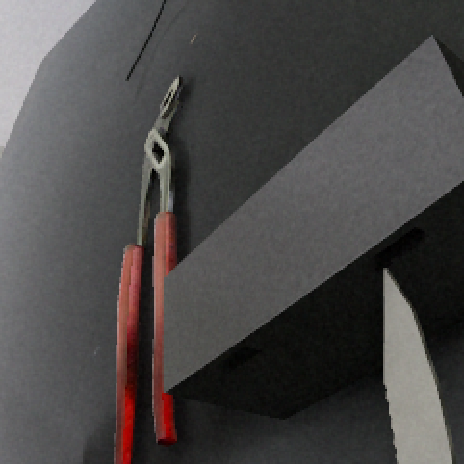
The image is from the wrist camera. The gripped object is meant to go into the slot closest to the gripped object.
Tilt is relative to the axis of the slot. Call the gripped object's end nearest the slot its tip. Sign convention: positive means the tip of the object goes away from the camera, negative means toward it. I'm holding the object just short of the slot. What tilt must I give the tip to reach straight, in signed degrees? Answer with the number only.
-4

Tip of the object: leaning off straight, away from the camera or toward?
Away

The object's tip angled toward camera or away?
away

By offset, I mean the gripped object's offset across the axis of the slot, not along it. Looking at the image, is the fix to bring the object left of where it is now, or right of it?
The fix is to bring it right.

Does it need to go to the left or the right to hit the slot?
right

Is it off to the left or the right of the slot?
left

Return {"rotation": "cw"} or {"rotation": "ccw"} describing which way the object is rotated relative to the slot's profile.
{"rotation": "ccw"}

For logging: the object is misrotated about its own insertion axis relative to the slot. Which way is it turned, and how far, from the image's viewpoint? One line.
counterclockwise 15 degrees

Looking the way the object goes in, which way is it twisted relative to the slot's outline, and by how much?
Counterclockwise, 15°

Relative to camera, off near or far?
Near

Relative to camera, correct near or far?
Far

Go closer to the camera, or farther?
Farther.
